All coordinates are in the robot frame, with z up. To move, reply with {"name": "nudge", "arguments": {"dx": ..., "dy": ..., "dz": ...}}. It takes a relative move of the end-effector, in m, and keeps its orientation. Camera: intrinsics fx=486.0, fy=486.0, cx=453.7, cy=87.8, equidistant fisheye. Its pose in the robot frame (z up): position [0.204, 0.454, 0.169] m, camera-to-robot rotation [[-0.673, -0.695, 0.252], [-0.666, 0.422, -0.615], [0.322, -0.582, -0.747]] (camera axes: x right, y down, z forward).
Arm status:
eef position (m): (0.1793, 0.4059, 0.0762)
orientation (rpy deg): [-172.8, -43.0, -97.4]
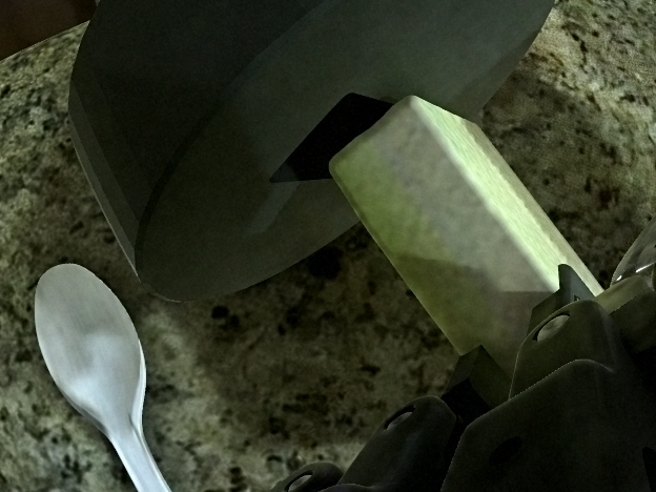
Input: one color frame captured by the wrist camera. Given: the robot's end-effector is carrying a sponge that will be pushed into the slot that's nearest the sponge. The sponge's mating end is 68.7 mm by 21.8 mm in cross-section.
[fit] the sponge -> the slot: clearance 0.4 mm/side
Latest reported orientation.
[-172.8, -43.0, -97.4]
